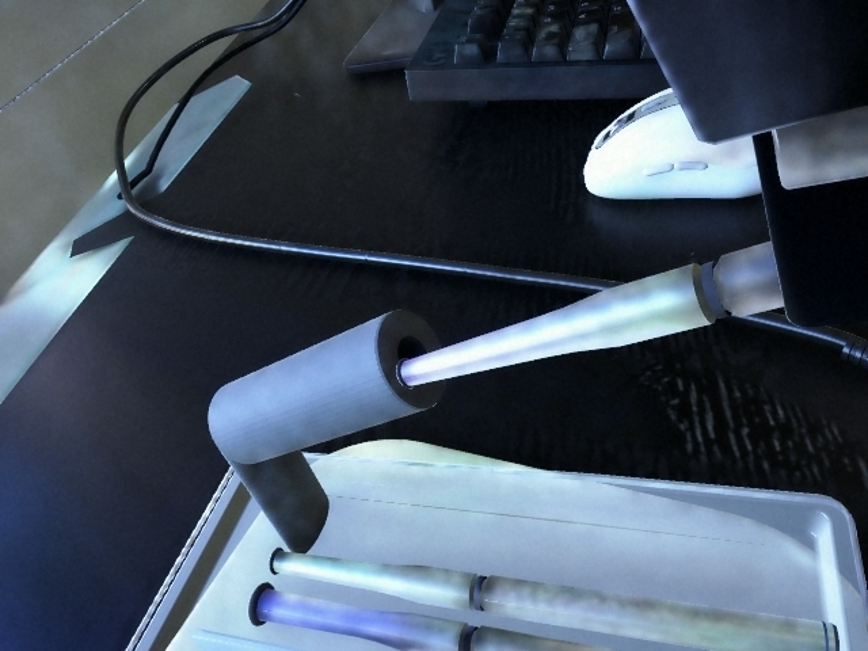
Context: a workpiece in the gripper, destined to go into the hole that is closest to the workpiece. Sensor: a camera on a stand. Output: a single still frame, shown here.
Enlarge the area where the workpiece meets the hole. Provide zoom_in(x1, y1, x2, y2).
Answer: zoom_in(320, 300, 550, 530)
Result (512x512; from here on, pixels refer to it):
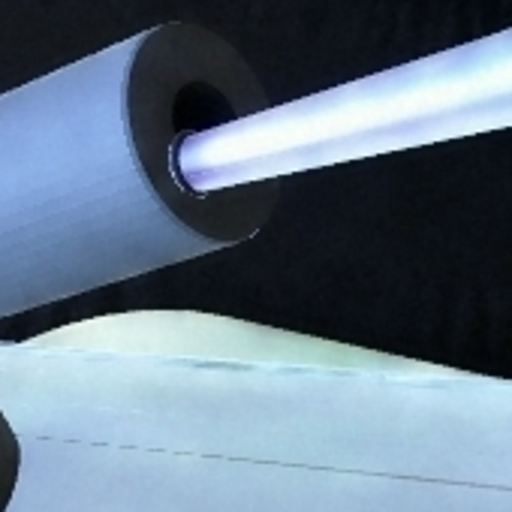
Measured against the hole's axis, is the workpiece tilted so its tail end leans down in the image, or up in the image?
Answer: Down
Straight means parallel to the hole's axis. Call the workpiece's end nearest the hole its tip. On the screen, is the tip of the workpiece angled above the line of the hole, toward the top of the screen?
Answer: Yes
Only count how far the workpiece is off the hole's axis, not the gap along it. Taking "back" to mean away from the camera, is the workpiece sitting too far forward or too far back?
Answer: too far forward
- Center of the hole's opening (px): (208,130)
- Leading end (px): (189,164)
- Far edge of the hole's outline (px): (238,119)
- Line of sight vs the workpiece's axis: 52 degrees
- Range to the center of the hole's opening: 14.9 cm
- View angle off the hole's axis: 51 degrees
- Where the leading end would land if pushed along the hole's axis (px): (158,175)
